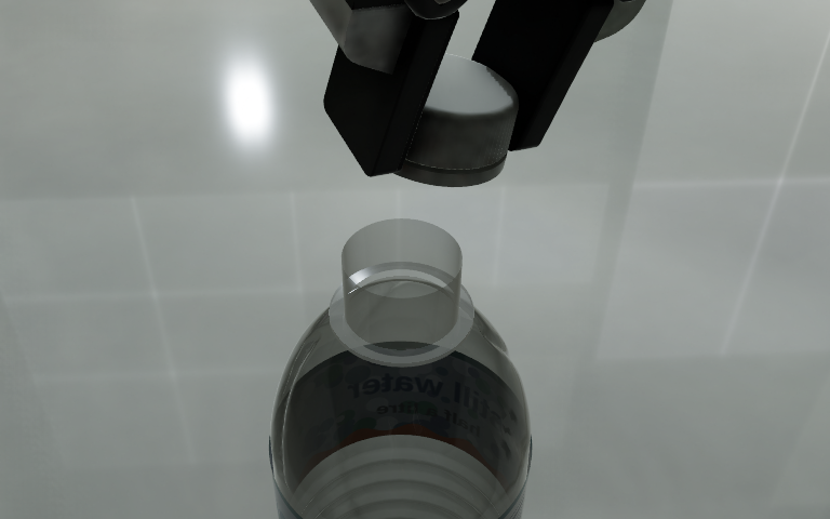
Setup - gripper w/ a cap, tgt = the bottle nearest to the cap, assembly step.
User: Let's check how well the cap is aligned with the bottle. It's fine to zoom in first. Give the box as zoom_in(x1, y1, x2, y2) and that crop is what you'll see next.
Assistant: zoom_in(150, 0, 660, 510)
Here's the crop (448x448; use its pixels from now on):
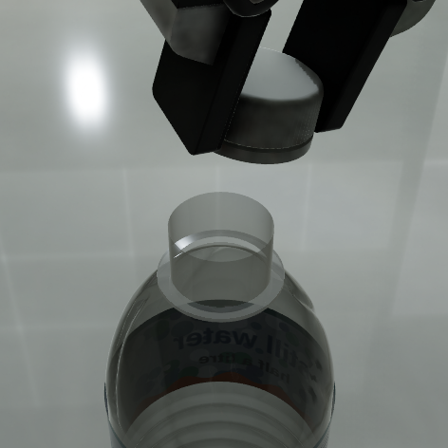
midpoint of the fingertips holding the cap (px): (246, 114)
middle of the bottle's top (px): (220, 270)

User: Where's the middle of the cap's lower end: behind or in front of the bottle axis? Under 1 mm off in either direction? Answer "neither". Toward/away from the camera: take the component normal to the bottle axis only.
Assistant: behind

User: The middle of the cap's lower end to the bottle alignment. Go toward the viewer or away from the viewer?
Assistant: toward
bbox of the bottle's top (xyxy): [157, 228, 284, 317]

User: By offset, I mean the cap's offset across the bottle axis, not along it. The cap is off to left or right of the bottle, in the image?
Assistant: Right

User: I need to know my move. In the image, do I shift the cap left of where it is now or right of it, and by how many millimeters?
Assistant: Left of it, 5.6 mm
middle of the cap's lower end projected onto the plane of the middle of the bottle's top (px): (243, 244)
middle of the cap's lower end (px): (246, 129)

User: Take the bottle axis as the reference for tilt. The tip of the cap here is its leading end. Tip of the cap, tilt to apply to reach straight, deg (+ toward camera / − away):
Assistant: -5.7°

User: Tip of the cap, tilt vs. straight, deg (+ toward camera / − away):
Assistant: 5.7°
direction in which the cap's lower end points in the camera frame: [-0.18, 0.80, 0.57]
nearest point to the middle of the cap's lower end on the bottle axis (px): (221, 154)
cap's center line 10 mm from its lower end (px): (255, 90)

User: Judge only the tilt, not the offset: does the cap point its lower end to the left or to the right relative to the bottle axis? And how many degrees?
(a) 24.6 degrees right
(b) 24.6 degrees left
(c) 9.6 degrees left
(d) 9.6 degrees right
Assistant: c

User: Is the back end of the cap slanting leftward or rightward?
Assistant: It slants rightward.
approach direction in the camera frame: [-0.02, 0.75, 0.66]
